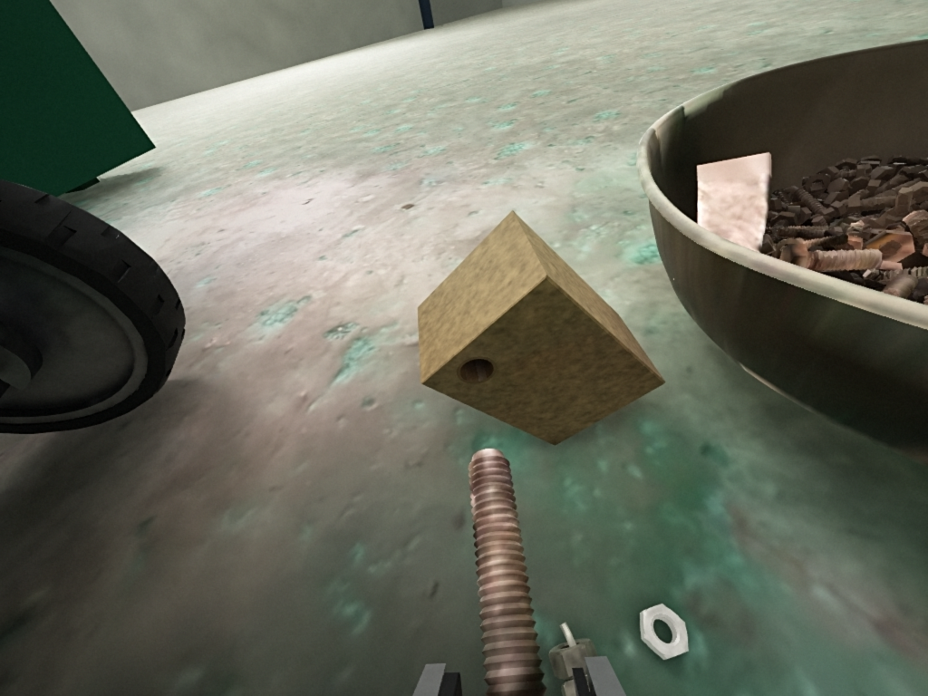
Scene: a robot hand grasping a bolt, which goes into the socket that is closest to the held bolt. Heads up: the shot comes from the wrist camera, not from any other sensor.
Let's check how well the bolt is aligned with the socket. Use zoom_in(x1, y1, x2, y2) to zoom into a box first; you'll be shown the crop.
zoom_in(270, 320, 640, 690)
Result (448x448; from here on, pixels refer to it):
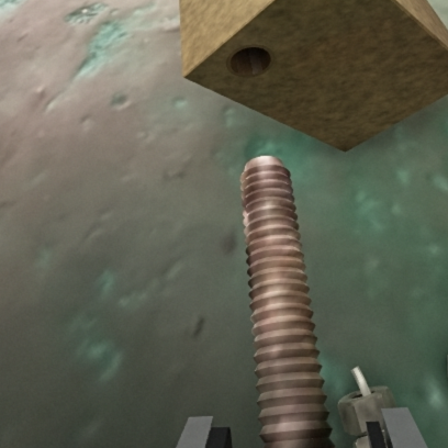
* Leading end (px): [263, 165]
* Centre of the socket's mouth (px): [250, 61]
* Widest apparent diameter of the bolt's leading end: 42 px
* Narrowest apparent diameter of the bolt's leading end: 20 px
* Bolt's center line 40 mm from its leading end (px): [290, 385]
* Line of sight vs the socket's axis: 49 degrees
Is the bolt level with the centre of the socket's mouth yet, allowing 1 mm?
No
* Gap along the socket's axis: 36.0 mm
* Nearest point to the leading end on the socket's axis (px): [272, 171]
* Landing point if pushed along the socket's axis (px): [243, 54]
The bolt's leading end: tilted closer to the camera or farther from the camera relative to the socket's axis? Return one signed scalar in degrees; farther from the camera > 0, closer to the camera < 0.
1
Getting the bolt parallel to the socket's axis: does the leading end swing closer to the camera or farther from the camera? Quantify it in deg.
Closer, 1 degree
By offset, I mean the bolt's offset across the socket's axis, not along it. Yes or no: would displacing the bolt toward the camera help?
No
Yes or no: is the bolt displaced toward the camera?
Yes
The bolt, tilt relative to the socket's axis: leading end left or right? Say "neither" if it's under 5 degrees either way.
neither
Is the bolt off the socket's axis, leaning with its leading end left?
No
